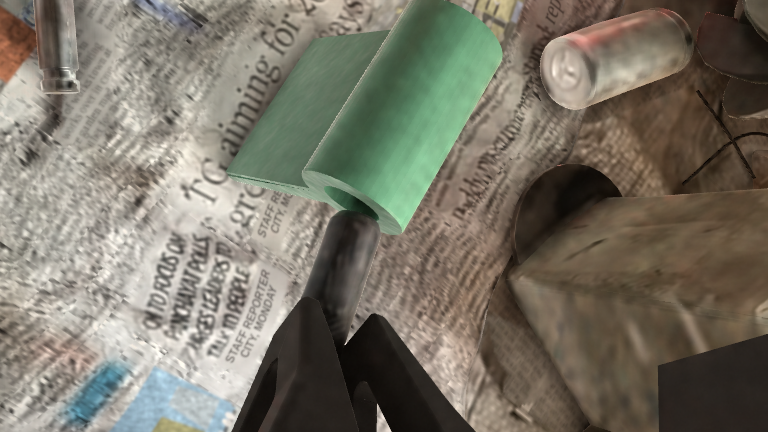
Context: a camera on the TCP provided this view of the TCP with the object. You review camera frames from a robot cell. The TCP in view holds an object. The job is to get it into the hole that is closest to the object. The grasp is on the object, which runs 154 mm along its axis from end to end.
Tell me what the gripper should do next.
Swing the object's rear end 10.8 degrees to the left and 7.6 degrees further from the camera, pivoting on its leading end. Move the object 3 mm to the left and 5 mm further from the camera. Then slide it straight in.
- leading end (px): (358, 219)
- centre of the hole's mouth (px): (351, 203)
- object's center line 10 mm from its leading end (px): (345, 257)
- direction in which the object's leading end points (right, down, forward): [0.30, -0.88, 0.36]
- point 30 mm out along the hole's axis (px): (286, 311)
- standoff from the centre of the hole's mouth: 4 mm
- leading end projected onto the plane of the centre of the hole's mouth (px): (365, 206)
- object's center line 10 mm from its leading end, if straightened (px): (336, 255)
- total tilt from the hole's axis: 13.2 degrees
